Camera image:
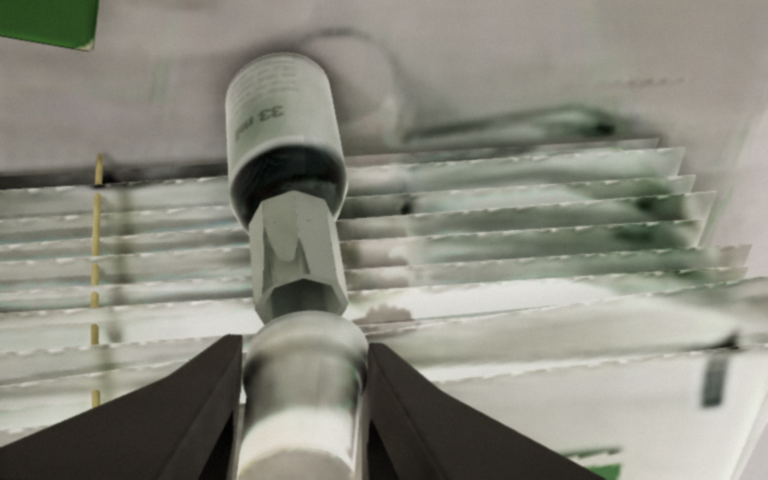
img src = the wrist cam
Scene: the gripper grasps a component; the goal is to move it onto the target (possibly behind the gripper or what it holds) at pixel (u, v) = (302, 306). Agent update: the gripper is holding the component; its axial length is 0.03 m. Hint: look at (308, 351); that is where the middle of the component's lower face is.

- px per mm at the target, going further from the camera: 3.7
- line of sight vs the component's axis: 44°
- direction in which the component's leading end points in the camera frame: [0.00, -0.60, 0.80]
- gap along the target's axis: 8.7 mm
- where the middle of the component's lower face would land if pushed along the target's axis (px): (303, 316)
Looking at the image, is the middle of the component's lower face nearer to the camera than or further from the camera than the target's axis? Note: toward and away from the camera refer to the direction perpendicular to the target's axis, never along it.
further
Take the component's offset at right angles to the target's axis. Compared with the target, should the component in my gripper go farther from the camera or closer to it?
It should go closer to the camera.
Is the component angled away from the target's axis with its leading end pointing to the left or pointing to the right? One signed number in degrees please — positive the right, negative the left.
+9
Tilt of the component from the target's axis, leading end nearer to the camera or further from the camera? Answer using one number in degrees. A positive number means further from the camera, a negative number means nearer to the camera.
+6
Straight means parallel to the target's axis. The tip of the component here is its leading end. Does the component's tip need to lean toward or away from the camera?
It needs to lean toward the camera.
